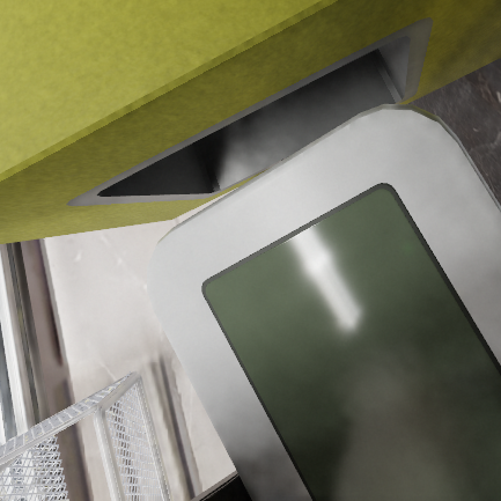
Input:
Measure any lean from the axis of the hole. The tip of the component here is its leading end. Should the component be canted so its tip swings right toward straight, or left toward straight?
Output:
Right
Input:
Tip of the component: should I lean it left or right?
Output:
Right.
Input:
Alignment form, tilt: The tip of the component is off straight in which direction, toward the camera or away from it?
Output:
The tip is off straight by 8.9° toward the camera.
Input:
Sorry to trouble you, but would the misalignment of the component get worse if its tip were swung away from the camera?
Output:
No
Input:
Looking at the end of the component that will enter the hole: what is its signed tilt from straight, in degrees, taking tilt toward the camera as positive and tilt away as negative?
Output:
8.9°
